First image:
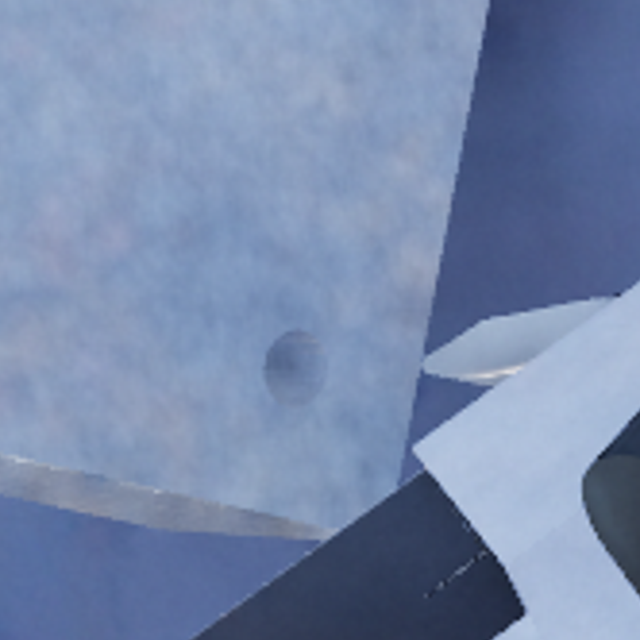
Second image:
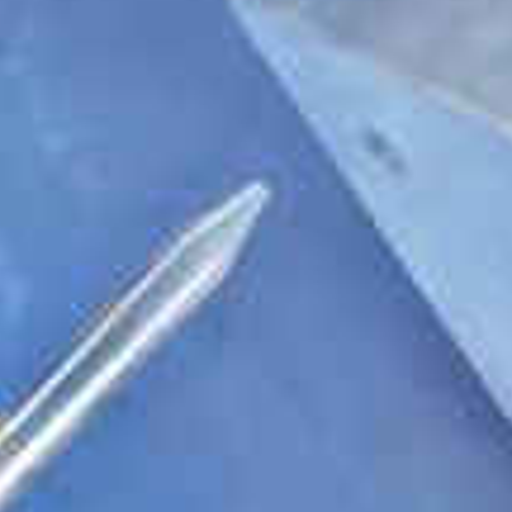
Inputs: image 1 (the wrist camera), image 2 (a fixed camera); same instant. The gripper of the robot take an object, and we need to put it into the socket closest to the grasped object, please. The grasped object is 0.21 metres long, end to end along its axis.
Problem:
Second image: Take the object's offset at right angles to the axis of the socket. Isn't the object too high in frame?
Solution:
Yes
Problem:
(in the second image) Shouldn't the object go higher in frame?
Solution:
No
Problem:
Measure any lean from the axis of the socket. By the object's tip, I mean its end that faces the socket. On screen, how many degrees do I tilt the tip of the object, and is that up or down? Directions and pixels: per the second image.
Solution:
4°, down
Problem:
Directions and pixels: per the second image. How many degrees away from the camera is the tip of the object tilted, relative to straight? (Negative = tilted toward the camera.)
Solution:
-6°
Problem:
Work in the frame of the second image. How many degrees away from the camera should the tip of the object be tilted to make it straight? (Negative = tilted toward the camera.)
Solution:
6°
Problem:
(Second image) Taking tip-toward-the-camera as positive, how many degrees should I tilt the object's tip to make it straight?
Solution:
-6 degrees
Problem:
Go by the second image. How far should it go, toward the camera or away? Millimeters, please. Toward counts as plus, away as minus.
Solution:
+7.2 mm
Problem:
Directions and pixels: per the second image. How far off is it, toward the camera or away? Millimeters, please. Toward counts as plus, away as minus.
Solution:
-7.2 mm
